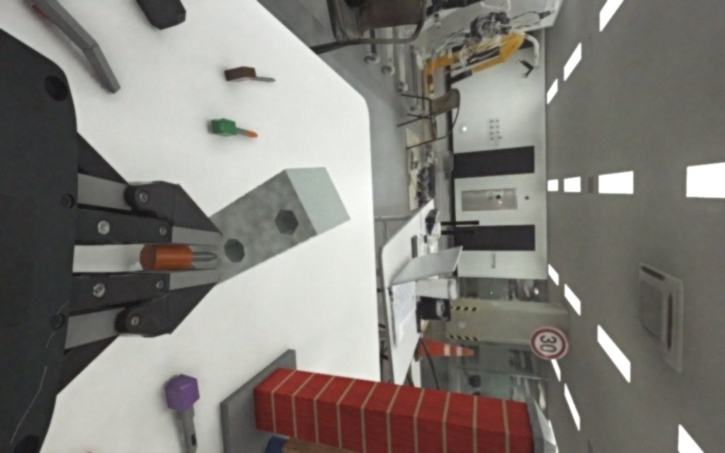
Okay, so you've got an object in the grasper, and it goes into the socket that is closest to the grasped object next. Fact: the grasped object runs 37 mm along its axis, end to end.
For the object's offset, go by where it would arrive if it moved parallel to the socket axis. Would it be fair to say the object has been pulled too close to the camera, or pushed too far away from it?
pushed
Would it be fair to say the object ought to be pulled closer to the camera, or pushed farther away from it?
pulled
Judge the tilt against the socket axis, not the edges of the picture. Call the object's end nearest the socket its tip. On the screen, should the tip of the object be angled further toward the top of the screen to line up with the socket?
Yes
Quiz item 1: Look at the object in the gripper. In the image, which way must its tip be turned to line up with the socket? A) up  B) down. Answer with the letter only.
A
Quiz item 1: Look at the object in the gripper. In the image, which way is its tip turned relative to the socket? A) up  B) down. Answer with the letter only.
B
